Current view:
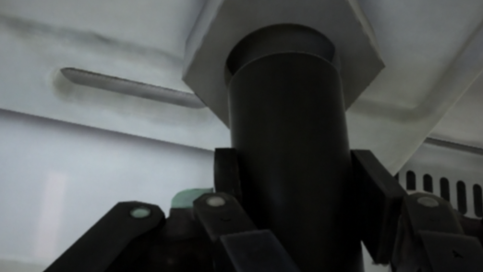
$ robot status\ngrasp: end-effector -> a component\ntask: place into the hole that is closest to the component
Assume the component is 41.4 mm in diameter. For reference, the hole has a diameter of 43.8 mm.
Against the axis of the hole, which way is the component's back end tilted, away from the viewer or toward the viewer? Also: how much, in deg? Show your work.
Leading end at (283, 85)
50 mm back along its center line: (294, 212)
If it were straight, that would be at (294, 192)
The difference has a component of 24.1 px away from the viewer
At about 1.93 px/mm, that's 24.1 / 1.93 = 12.5 mm
Its back end leans asin(12.5 / 50) = 14° that way, so its leading end points toward the viewer
Answer: away, 14°
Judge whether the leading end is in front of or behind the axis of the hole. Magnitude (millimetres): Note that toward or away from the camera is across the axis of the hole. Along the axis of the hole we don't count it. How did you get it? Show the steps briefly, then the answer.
Leading end at (283, 85), hole at (281, 74)
Gap along the axis ≈ 6.5 mm
Pushed straight in, it lands at (282, 74)
Its miss has a component of 0.4 px away from the viewer
Scale that way ≈ 2.1 px/mm
Offset = 0.4 / 2.1 = 0.2 mm
Answer: behind, 0.2 mm
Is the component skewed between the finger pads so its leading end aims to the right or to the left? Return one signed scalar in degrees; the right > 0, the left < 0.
0
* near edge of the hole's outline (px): (276, 24)
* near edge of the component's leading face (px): (279, 49)
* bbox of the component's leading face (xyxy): [228, 48, 339, 115]
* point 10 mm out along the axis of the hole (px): (283, 91)
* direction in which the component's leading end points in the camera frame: [-0.01, -0.89, 0.46]
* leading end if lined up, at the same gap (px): (282, 85)
